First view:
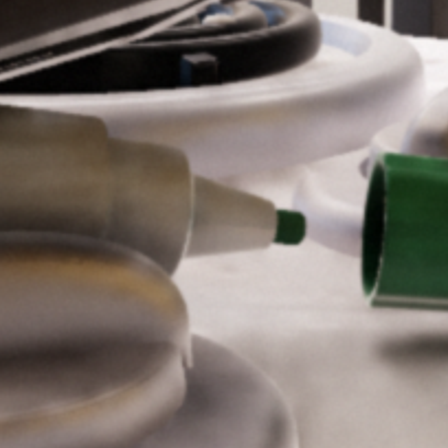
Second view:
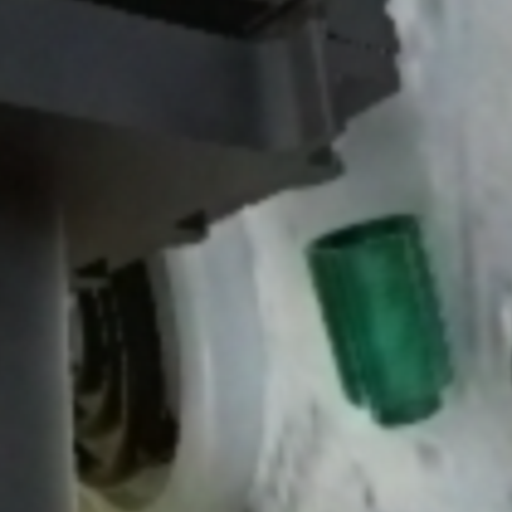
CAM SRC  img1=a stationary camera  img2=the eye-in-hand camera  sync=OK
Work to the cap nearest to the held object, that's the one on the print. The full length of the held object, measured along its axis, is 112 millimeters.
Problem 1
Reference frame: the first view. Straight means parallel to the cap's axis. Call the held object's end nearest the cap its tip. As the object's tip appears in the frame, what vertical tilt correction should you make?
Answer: Tip tilted up
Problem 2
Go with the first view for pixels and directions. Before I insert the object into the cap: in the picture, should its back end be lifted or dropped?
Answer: Dropped
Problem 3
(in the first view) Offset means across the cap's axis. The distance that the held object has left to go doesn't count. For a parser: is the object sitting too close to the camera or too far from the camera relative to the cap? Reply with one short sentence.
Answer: It is too close to the camera.
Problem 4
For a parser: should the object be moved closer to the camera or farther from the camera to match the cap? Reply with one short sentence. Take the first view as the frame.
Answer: It should be moved farther from the camera.
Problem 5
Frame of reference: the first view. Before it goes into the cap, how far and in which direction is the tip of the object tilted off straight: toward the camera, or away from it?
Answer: 14° away from the camera
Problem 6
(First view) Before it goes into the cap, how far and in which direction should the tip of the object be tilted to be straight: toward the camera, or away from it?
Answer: 14° toward the camera
